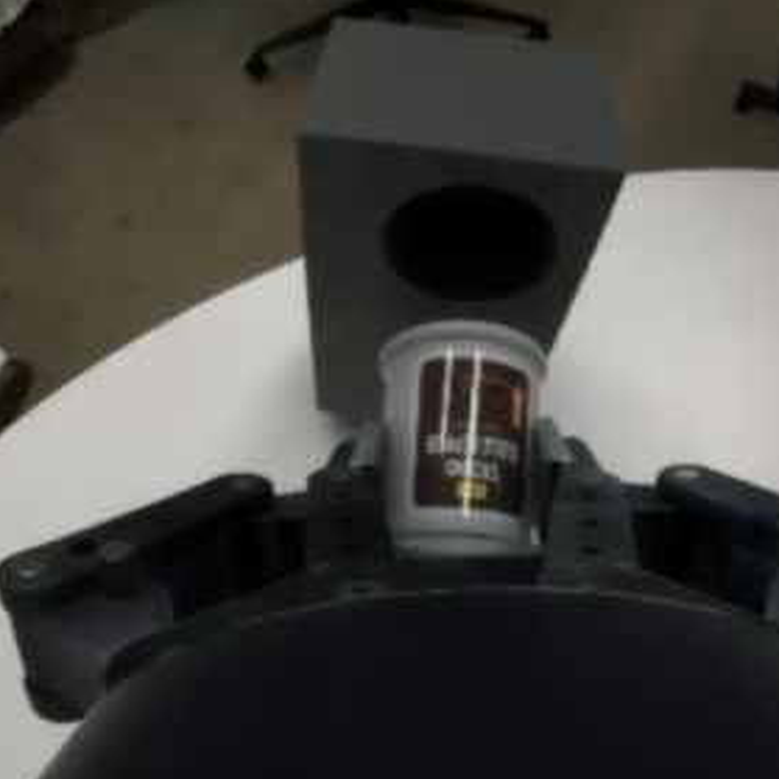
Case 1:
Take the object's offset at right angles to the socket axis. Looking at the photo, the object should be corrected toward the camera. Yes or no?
Yes

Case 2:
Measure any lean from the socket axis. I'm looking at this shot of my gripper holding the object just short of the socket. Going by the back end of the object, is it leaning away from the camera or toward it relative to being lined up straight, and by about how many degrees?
Away from the camera, 3.1°

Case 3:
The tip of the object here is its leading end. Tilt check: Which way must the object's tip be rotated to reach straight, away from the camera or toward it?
The tip must be rotated 3.1° away from the camera.

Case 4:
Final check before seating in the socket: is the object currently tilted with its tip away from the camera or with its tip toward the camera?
It is tilted with its tip 3.1° toward the camera.
